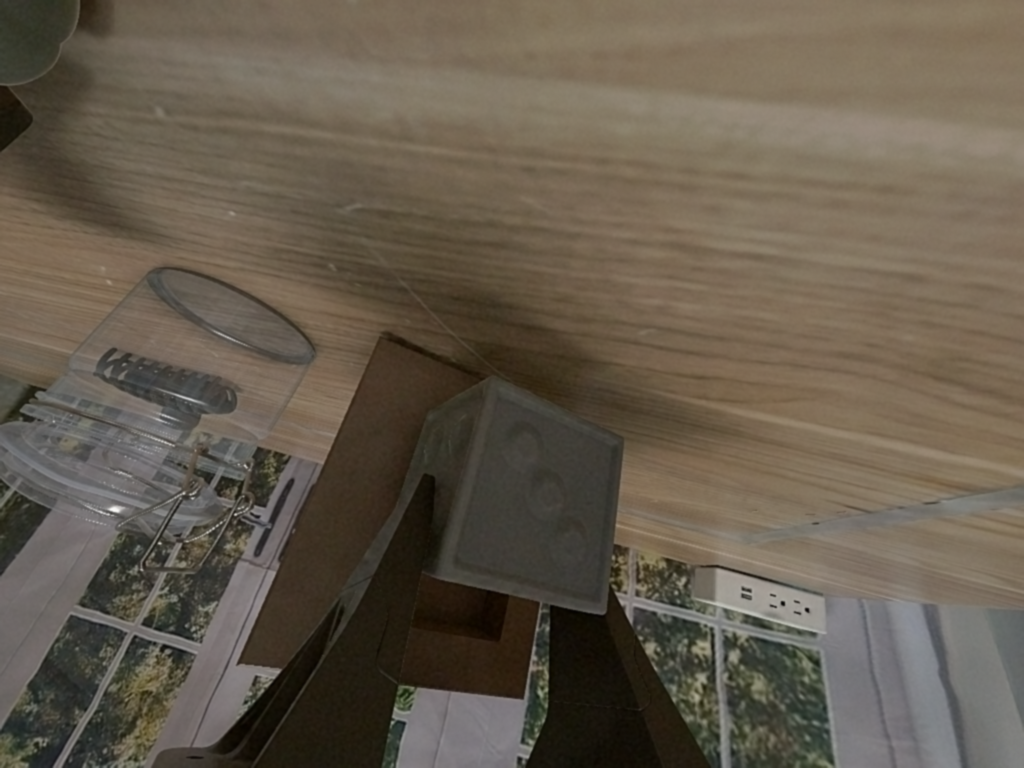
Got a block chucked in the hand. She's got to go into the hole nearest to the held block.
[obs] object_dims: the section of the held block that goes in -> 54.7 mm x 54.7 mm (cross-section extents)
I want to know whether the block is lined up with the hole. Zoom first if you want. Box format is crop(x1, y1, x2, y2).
crop(300, 320, 710, 730)
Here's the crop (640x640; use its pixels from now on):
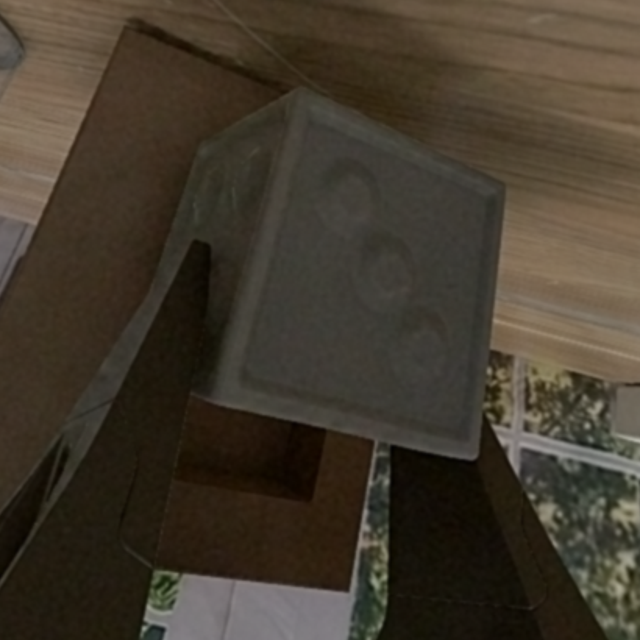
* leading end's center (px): [263, 275]
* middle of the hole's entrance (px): [244, 366]
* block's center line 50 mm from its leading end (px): [374, 272]
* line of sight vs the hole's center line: 20°
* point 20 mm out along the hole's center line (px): [271, 374]
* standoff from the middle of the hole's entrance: 13.6 mm
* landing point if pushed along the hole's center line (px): [246, 277]
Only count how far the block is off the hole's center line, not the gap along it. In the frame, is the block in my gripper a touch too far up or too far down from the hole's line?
up
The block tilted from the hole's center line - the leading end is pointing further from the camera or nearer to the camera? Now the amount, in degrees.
nearer, 5°
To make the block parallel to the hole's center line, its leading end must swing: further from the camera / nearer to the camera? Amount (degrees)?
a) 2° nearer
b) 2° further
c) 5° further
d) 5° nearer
c
